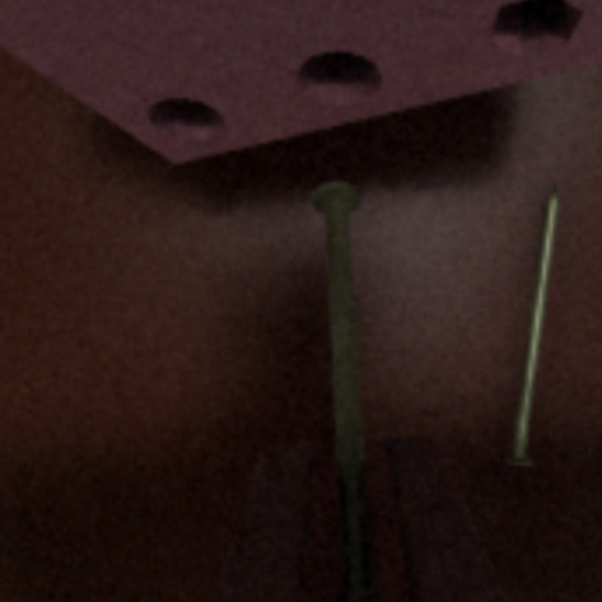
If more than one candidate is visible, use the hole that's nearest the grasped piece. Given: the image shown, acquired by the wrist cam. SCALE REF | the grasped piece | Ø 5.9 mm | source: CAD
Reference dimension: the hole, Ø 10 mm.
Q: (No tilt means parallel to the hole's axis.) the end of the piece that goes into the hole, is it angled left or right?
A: left
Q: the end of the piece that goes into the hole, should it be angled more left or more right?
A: right
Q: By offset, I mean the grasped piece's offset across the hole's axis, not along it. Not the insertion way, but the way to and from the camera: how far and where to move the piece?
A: 4.0 mm closer to the camera
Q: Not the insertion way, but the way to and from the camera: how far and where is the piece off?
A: 4.0 mm too far from the camera
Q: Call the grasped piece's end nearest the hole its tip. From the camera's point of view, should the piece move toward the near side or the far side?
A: Toward the near side.
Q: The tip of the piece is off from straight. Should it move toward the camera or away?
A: toward
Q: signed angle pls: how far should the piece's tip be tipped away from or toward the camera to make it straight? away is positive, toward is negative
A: -10°
